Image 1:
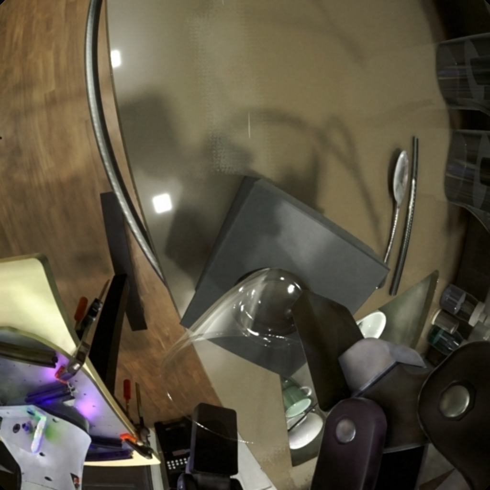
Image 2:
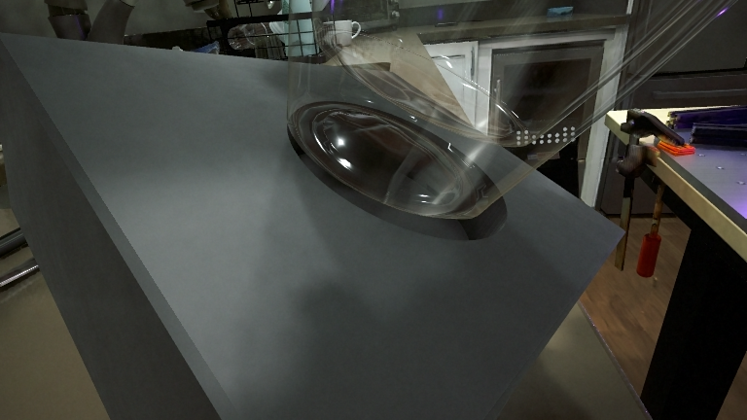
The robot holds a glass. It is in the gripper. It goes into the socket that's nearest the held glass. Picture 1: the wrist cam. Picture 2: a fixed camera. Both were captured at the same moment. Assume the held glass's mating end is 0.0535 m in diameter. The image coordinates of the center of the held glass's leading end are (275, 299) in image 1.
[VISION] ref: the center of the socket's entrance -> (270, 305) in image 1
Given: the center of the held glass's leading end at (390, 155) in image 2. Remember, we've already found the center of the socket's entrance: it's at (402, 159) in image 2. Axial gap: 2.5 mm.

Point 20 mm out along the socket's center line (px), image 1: (267, 325)
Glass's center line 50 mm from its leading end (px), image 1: (265, 359)
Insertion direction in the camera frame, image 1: [0.17, -0.33, 0.93]
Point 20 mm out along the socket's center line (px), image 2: (442, 79)
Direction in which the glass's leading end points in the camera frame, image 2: [-0.39, 0.76, 0.52]
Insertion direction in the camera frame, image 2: [-0.37, 0.76, 0.53]
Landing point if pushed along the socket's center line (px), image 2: (385, 164)
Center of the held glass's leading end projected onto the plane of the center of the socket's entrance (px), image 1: (275, 297)
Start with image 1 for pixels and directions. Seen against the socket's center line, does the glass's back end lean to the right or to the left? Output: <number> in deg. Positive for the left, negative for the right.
1
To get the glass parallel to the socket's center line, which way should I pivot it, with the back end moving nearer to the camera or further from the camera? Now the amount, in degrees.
0°
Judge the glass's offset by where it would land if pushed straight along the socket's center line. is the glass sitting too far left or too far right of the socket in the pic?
too far right
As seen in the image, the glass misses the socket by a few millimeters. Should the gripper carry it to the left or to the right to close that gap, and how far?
To the left, 2.5 mm
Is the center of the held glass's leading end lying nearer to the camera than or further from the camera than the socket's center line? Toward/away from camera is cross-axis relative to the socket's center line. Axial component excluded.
Nearer
